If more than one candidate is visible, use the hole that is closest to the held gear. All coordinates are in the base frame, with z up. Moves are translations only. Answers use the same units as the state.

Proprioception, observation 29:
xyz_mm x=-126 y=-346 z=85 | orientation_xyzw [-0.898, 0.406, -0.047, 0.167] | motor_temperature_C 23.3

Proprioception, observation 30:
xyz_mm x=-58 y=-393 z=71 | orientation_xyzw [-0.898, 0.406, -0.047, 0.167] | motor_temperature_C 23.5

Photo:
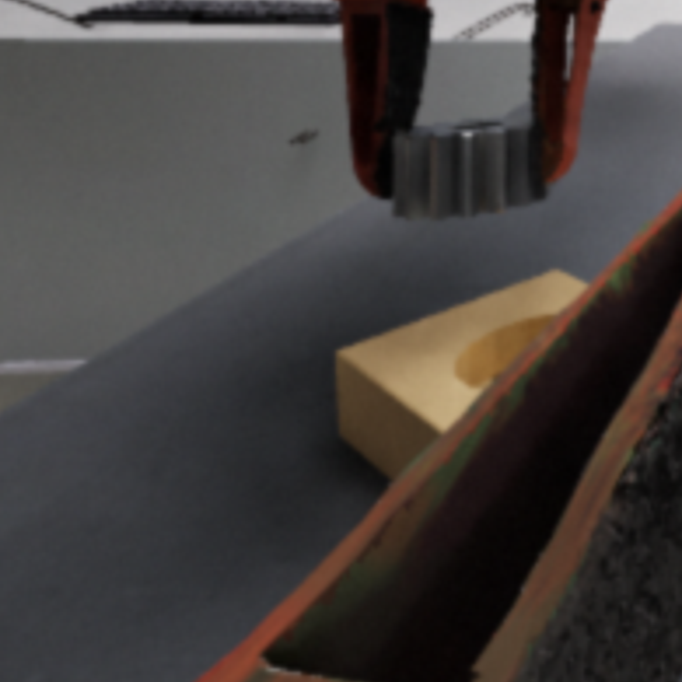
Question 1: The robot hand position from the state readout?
x=-58 y=-393 z=71
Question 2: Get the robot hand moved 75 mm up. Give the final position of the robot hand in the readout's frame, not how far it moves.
x=-58 y=-393 z=146
